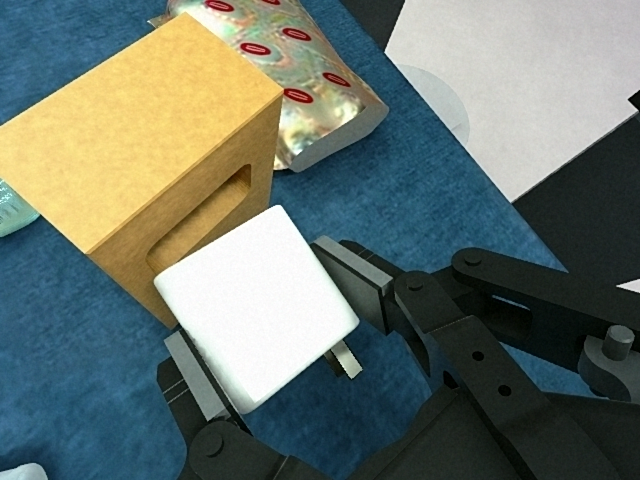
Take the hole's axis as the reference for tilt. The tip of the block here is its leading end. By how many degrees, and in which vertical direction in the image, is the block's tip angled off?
15° up

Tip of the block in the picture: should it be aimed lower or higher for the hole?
lower

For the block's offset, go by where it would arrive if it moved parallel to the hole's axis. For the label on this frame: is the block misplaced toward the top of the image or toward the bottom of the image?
Bottom

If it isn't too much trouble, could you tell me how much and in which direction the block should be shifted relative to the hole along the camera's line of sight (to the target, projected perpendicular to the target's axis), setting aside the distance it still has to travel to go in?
3.7 mm away from the camera

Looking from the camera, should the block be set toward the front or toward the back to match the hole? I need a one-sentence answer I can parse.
It should be set toward the back.

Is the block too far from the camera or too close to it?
Too close to the camera, by 3.7 mm.

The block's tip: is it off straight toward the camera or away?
Toward, by 6°.

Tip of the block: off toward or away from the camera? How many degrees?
Toward, 6°
